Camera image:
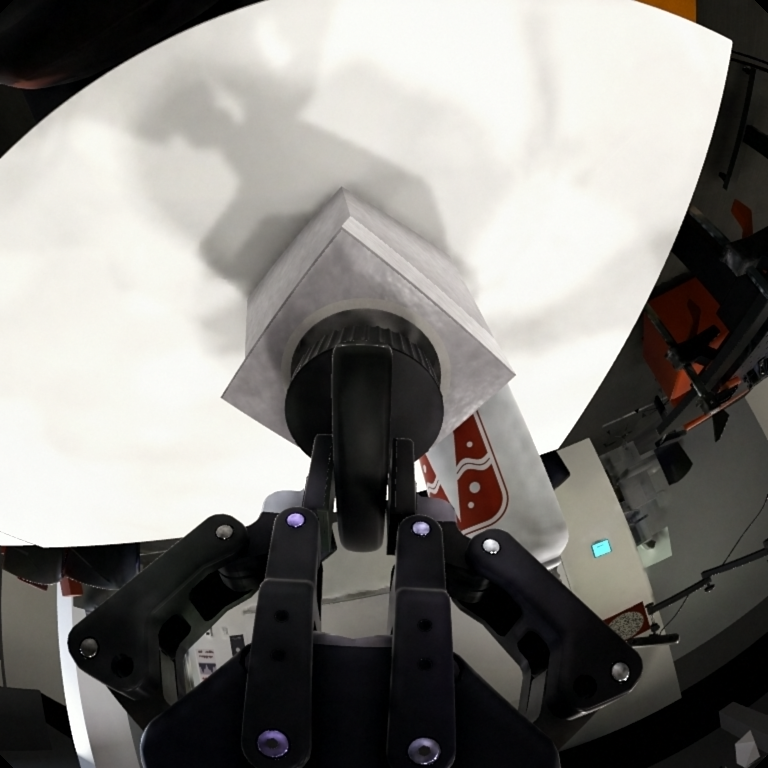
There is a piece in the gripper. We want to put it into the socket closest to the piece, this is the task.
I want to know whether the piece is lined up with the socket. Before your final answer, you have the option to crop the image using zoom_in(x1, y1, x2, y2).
zoom_in(270, 240, 570, 540)
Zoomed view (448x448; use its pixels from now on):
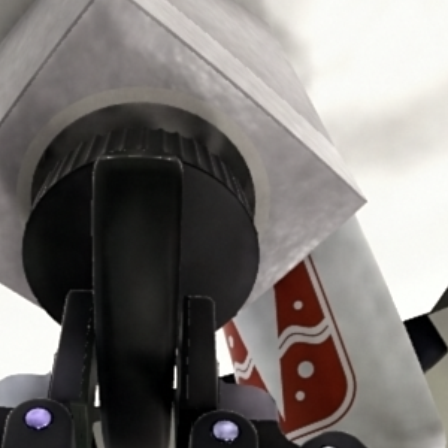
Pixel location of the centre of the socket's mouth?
(142, 209)
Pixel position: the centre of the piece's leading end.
(141, 227)
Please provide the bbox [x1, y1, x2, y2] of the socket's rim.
[30, 102, 255, 296]
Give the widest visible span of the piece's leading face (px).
211
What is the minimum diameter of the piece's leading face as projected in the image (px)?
183
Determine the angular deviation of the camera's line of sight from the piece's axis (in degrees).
30
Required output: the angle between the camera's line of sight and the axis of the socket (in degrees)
31
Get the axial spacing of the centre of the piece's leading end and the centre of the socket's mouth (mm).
2.5
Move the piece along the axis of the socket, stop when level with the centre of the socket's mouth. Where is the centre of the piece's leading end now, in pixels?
(142, 222)
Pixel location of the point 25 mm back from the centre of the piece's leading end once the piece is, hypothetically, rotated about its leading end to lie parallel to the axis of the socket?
(138, 275)
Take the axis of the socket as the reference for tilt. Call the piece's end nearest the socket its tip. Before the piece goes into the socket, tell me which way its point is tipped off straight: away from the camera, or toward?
Away
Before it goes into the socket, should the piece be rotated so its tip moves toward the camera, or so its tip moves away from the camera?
It should be rotated so its tip moves toward the camera.
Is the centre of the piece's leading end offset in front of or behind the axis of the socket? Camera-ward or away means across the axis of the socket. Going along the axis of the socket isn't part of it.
behind
